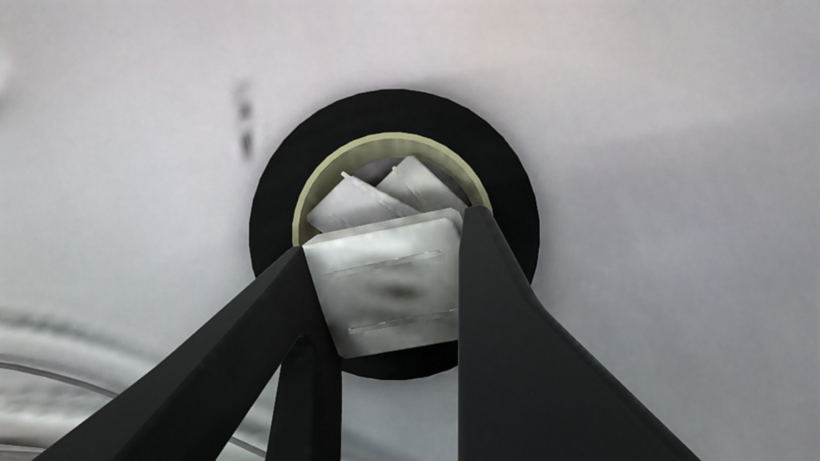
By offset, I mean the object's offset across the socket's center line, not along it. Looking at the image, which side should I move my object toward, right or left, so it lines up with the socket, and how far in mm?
Left, 3.2 mm
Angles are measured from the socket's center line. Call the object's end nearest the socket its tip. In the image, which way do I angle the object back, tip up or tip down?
Tip down
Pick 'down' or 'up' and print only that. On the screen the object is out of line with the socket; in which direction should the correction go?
up
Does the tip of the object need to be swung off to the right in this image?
No.
